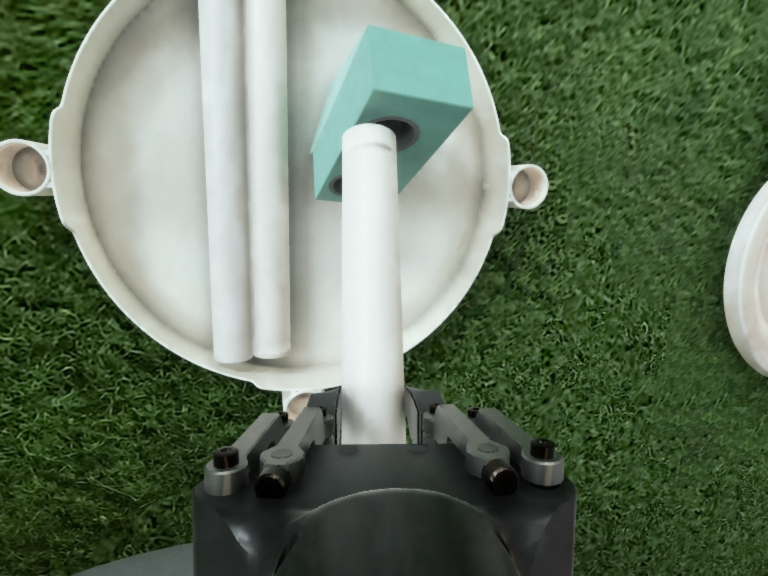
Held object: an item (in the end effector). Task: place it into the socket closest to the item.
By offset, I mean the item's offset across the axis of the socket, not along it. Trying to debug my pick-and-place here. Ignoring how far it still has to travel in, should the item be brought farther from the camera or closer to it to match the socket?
Farther
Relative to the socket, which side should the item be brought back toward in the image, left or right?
Right
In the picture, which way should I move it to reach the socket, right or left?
right
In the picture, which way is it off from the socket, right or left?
left
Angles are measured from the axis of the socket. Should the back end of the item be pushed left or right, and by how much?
Right, 3°
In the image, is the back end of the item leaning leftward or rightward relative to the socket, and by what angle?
Leftward, 3°
